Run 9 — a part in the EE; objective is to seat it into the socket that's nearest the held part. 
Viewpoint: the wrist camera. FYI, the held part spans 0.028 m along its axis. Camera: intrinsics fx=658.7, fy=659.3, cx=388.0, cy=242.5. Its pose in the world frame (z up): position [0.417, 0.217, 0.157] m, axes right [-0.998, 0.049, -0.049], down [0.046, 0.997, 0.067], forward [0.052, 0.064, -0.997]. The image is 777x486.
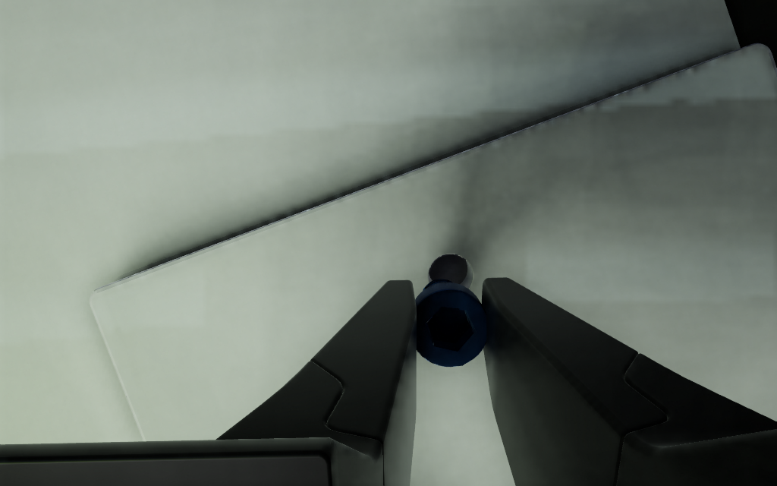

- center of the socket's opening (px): [450, 275]
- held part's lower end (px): [440, 298]
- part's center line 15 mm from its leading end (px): [444, 312]
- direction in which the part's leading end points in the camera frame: [0.03, -0.09, 1.00]
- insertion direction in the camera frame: [0.05, -0.07, 1.00]
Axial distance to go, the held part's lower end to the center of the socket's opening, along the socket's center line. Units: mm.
Hard to tell when looking along the axis: roughly 0 to 14 mm. A look from the side would help.
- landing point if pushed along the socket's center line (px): [440, 295]
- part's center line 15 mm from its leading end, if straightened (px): [443, 311]
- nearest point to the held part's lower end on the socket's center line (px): [451, 278]
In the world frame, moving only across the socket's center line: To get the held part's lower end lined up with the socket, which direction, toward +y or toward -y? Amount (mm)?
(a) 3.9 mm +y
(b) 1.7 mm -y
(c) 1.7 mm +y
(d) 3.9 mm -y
d
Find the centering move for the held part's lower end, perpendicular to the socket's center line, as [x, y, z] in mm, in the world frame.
[-2.3, -3.9, 0.0]
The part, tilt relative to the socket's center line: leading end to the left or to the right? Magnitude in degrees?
left, 1.0°
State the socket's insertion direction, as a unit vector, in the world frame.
[0.00, 0.00, -1.00]
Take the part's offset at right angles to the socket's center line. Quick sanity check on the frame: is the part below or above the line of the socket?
Below
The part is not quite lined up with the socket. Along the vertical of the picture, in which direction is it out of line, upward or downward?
Downward
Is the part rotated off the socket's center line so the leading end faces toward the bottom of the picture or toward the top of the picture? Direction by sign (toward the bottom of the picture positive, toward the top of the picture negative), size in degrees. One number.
-1.1
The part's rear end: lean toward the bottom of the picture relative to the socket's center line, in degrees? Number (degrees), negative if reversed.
1.1
